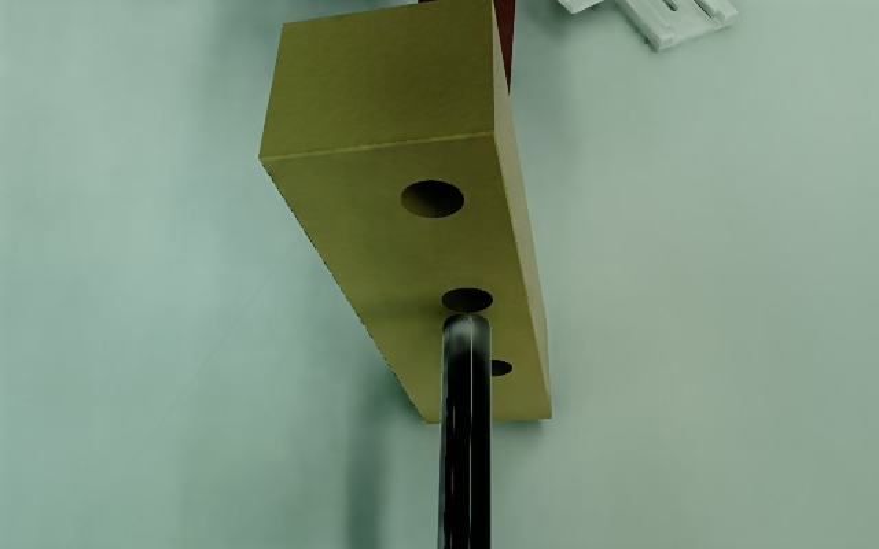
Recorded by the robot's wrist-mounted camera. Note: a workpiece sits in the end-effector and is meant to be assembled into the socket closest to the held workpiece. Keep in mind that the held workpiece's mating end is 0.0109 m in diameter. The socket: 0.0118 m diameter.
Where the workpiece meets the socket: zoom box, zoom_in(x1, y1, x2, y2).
zoom_in(340, 280, 560, 500)
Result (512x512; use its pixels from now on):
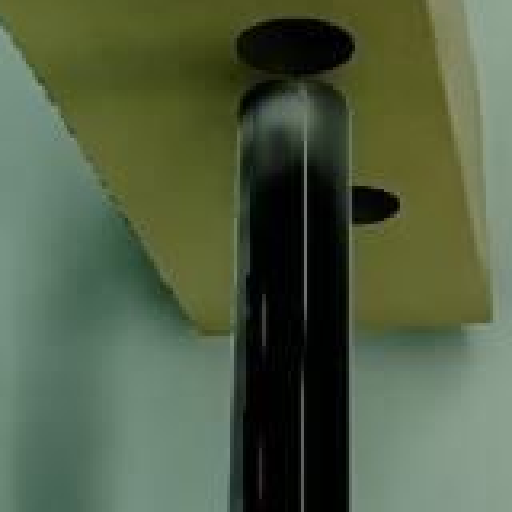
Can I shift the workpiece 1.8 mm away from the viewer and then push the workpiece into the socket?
No. That move goes the wrong way. Swing the workpiece's rear end 5.2° toward the viewer, pivoting on its leading end. Move the workpiece 1.8 mm toward the viewer. Then push it straight in.
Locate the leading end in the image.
[294, 93]
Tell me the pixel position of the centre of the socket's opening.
[294, 47]
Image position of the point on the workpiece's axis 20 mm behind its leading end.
[291, 291]
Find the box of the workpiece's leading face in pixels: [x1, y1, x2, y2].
[240, 72, 349, 112]
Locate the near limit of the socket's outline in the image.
[294, 17]
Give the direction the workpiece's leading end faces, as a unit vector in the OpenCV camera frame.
[0.03, -0.90, 0.43]
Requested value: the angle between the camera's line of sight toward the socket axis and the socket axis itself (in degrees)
61.4
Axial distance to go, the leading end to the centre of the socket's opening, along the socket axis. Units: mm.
4.1 mm
